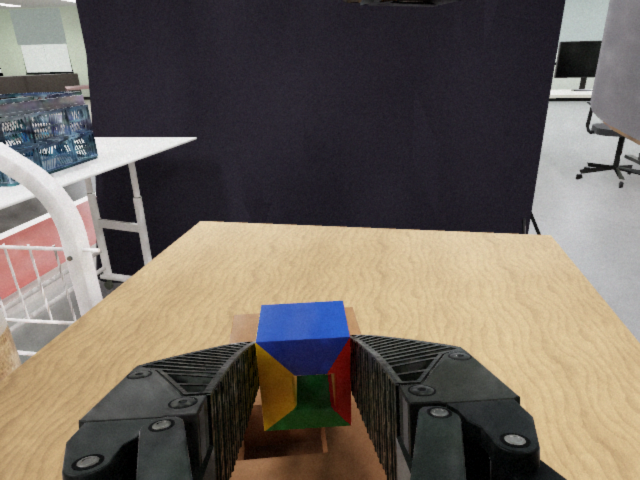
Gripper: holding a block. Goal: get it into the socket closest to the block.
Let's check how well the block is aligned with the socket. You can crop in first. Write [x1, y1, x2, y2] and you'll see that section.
[190, 200, 470, 480]
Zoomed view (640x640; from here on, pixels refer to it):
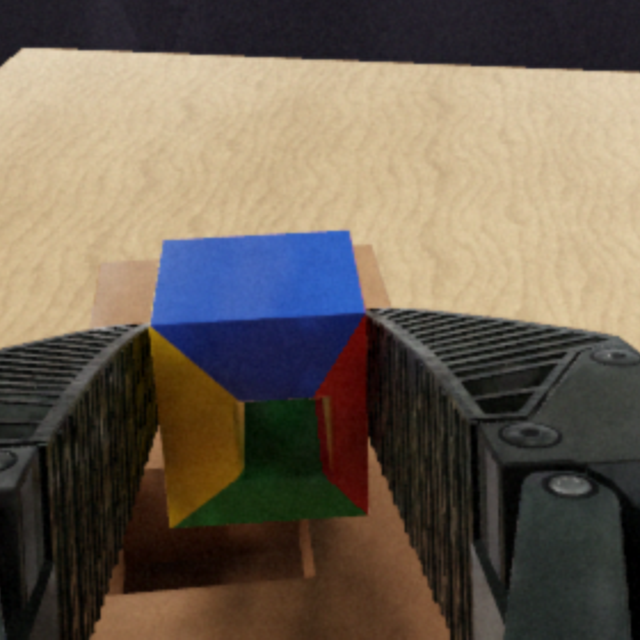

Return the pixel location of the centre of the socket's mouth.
[208, 520]

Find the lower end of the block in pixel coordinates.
[268, 467]

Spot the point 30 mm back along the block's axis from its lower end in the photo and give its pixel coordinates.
[259, 307]

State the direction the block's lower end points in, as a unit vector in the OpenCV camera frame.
[0.04, 0.93, 0.36]

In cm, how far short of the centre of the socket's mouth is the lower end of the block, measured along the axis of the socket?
0.87 cm

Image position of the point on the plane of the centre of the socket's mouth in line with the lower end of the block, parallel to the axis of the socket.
[270, 509]

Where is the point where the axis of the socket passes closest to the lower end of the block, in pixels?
[205, 478]

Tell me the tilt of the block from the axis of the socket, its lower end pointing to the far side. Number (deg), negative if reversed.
-1

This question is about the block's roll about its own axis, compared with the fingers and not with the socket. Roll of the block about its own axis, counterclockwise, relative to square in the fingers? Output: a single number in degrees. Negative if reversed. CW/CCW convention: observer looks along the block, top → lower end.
0

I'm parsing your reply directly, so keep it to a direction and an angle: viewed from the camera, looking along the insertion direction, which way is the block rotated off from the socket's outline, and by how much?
clockwise 3°

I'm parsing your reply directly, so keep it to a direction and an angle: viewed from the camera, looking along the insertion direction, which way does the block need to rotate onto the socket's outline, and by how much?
counterclockwise 3°

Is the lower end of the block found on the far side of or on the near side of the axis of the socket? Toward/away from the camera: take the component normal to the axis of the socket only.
Far side

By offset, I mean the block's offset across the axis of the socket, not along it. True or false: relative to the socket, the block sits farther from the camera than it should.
True

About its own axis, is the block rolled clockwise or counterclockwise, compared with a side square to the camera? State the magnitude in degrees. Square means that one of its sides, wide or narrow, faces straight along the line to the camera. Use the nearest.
Clockwise, 1°
